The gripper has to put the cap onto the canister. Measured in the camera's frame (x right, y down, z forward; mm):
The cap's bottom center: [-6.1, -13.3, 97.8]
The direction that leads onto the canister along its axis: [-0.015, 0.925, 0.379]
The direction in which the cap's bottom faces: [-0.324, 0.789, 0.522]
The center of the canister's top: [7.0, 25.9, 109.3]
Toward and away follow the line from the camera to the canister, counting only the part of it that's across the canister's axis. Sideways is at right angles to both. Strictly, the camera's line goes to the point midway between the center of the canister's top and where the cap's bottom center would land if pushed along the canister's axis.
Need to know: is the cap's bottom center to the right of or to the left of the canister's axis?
Left

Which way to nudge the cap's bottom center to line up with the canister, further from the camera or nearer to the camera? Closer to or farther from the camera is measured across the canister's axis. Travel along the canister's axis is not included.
Nearer

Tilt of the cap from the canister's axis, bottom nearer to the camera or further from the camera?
Further

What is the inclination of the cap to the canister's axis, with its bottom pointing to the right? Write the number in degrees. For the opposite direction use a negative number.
-18
